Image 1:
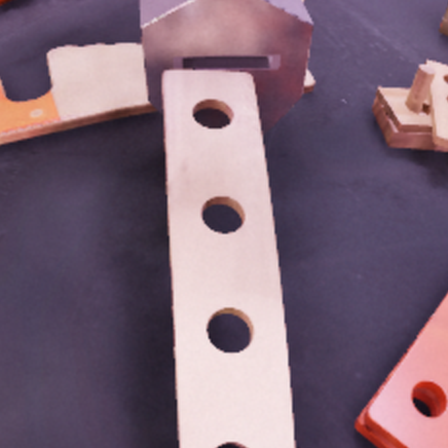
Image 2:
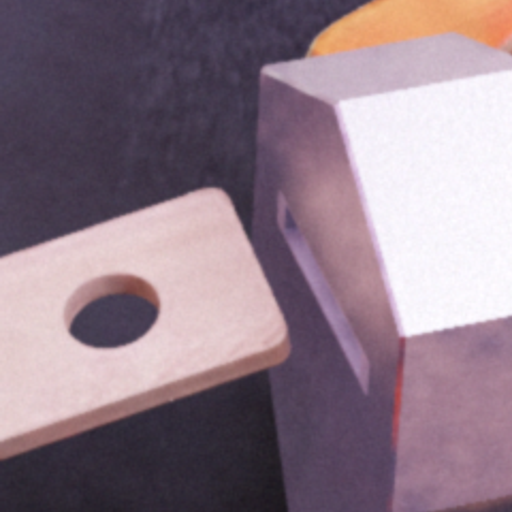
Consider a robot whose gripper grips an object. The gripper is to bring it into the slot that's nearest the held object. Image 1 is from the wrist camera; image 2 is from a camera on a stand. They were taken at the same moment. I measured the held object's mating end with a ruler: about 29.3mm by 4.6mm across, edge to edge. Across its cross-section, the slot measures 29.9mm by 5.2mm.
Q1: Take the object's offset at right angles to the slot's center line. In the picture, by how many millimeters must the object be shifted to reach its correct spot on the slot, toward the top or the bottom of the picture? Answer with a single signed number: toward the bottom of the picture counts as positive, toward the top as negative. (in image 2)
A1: +4.4 mm
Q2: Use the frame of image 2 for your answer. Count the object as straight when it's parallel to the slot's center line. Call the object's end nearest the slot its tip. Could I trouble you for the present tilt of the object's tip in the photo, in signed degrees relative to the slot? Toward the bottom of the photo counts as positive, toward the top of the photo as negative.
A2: -8°
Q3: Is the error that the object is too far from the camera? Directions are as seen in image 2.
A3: Yes
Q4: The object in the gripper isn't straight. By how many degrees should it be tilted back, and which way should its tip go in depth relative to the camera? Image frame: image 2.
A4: 9°, tip away from the camera
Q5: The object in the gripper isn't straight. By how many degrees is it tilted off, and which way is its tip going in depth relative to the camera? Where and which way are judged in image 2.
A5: 9°, tip toward the camera
